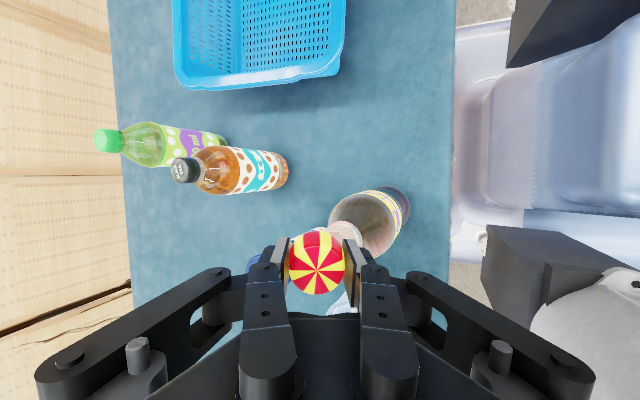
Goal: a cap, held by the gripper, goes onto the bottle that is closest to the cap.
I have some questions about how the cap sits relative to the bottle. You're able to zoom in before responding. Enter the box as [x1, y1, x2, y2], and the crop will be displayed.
[260, 190, 380, 310]
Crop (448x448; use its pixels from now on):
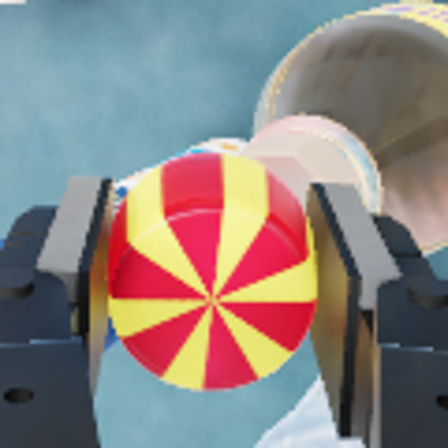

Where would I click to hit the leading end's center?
[210, 247]

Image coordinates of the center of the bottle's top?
[273, 214]

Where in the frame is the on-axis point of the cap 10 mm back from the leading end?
[211, 275]

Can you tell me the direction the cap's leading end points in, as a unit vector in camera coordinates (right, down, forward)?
[-0.03, -0.21, 0.98]

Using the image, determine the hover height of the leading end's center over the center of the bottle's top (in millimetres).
28.8

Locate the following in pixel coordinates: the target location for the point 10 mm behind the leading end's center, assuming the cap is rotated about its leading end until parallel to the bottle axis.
[183, 266]

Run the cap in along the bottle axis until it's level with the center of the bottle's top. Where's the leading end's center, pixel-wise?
[274, 202]

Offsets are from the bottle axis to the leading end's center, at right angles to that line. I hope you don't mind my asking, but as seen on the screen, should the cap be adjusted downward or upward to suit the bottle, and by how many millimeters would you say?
Downward, 2.3 mm

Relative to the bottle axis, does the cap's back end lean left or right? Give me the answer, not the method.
Right
